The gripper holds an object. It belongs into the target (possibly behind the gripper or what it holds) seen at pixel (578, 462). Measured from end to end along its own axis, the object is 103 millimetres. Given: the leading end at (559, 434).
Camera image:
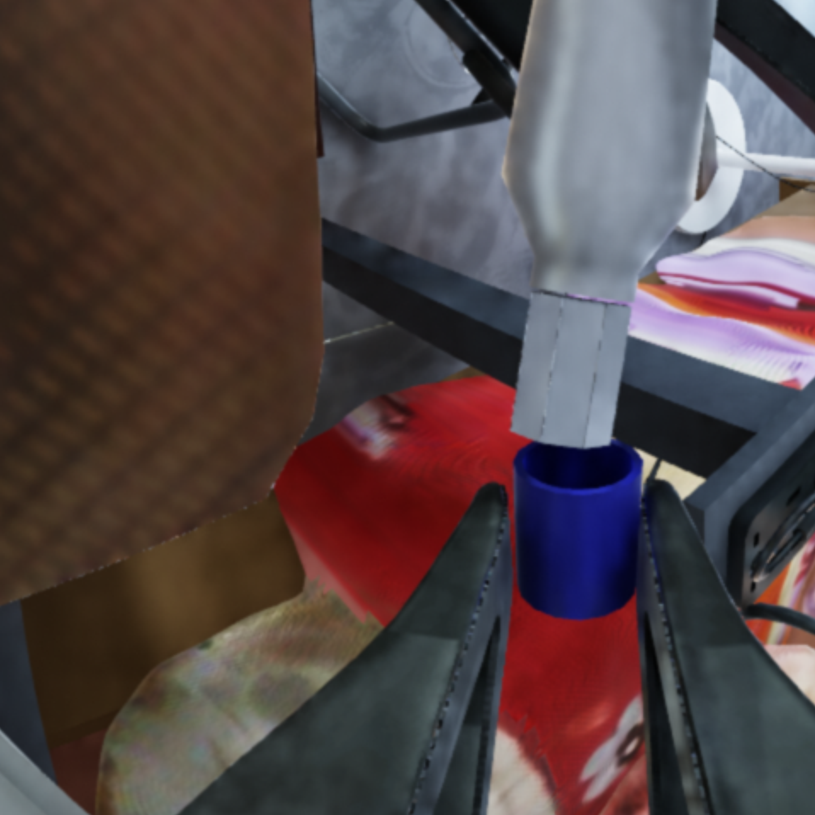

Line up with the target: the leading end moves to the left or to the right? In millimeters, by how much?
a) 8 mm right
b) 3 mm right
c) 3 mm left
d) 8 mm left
b
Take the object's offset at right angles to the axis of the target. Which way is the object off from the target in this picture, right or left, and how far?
Left, 3 mm
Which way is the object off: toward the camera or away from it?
Toward the camera, 3 mm.
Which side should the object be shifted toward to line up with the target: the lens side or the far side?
the far side
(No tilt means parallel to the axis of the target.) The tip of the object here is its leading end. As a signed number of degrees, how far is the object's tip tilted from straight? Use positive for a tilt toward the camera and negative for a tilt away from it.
+13.2°
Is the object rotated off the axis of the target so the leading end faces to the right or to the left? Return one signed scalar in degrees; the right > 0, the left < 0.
-8.1
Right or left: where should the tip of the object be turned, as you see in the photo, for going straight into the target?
right
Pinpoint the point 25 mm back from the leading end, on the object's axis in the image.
(588, 247)
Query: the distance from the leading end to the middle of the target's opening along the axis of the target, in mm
6
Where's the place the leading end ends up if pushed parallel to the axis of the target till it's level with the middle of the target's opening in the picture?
(559, 471)
